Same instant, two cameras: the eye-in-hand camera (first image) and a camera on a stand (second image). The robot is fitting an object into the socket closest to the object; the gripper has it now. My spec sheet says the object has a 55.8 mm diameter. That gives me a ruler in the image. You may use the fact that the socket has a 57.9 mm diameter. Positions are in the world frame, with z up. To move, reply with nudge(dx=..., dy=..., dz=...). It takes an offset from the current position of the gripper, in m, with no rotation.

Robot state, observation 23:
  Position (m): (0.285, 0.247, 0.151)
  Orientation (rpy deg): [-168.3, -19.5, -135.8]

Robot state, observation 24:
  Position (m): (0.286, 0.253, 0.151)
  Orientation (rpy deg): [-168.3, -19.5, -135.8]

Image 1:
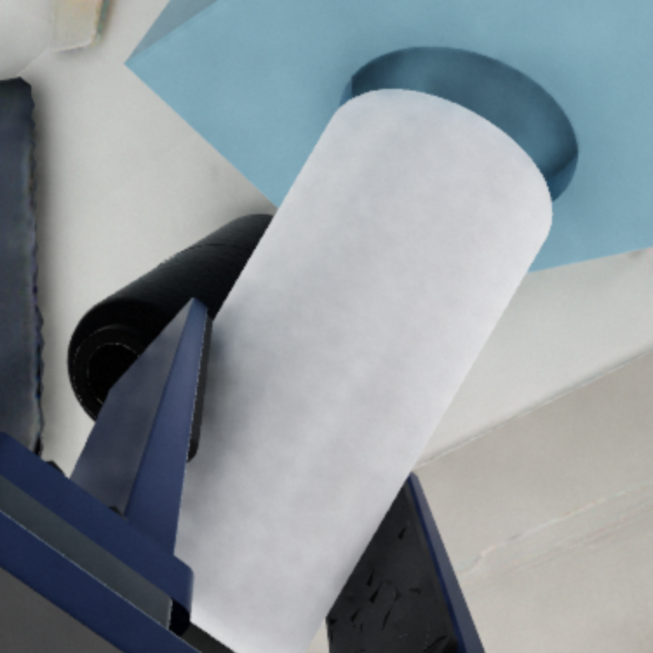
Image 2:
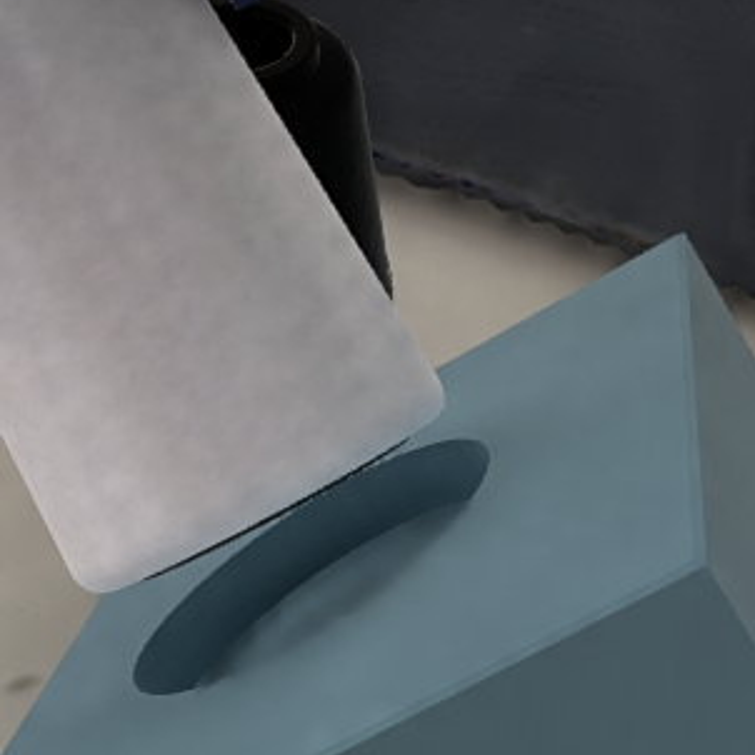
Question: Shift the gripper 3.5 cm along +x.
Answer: nudge(dx=0.035, dy=0.000, dz=0.000)

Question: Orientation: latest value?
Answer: [-168.3, -19.5, -135.8]

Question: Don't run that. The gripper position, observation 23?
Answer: (0.285, 0.247, 0.151)
